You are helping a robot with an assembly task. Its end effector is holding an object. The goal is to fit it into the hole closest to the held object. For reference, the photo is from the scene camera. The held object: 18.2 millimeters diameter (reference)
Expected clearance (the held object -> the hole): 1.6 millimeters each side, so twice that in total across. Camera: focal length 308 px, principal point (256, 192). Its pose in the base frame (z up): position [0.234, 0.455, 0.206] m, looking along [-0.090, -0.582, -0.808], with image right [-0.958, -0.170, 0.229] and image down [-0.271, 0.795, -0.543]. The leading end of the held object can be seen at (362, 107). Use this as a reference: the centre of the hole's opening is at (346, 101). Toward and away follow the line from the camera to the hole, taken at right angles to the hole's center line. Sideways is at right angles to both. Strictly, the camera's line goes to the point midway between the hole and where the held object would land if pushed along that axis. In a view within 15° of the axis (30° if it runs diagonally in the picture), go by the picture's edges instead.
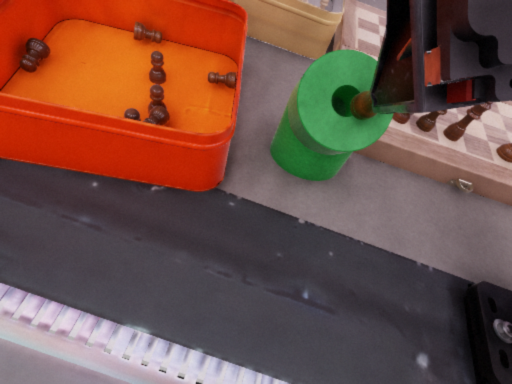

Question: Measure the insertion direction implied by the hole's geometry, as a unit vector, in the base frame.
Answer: [0.00, -0.62, -0.79]
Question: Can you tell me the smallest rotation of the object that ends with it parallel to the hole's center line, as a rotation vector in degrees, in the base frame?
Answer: [0, 0, 0]
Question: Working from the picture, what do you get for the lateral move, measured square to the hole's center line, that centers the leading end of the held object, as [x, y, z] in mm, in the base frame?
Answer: [11.0, -1.0, 0.8]
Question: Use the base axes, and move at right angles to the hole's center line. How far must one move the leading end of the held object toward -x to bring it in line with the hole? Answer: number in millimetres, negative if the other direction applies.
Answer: -11.0
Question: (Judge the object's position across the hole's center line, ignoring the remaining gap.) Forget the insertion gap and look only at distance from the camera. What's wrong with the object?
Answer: Too far from the camera.
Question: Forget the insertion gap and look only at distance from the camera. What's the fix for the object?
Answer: Move it toward the camera.
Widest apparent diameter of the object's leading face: 27 px
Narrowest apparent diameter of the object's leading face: 26 px
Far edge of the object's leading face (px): (373, 100)
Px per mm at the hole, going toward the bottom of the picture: 1.5
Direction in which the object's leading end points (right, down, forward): [-0.07, -0.06, 1.00]
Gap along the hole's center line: 1.8 mm
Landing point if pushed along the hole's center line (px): (361, 107)
